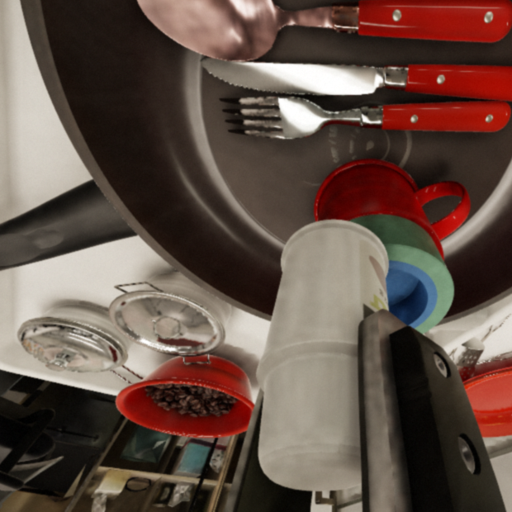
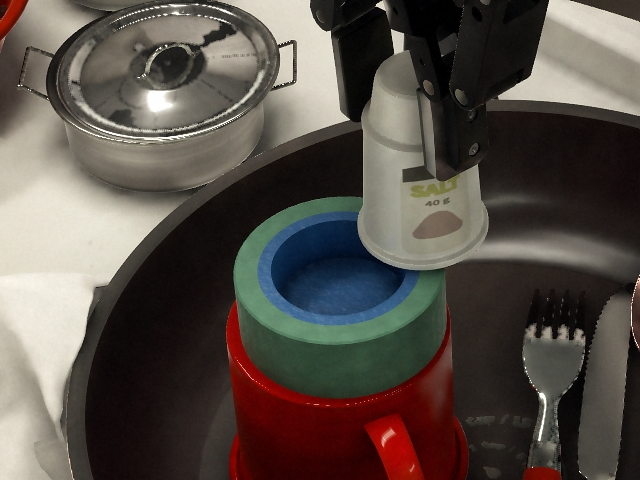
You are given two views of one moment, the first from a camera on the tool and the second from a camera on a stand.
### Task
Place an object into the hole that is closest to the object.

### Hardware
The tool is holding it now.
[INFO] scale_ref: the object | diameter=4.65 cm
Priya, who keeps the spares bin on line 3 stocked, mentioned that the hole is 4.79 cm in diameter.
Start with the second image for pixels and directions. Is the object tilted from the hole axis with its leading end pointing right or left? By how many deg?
0°
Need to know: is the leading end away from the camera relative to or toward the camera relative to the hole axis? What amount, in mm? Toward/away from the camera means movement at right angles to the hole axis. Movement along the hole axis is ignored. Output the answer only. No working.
away, 17.2 mm
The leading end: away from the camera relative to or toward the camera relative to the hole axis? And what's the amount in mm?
away, 17.2 mm
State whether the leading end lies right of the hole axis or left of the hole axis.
right
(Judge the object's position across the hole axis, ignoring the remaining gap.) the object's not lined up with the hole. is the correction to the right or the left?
to the left
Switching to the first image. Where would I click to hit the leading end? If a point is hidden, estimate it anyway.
[335, 265]
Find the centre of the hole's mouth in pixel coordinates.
[381, 304]
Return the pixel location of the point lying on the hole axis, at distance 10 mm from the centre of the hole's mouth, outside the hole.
[383, 320]
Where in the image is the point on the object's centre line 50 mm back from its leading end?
[327, 378]
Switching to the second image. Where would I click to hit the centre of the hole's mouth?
[338, 266]
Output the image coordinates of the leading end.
[423, 225]
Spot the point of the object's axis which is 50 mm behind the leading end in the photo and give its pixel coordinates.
[418, 118]
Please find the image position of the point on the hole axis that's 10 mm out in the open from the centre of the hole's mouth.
[337, 246]
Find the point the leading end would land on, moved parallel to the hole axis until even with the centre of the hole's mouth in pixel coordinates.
[423, 228]
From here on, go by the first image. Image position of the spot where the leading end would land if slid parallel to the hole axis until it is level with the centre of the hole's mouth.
[335, 263]
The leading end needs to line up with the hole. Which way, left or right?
right
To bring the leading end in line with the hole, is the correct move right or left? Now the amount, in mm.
right, 20.5 mm
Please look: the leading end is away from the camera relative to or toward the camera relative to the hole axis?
toward
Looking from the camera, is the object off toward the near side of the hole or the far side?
Near side
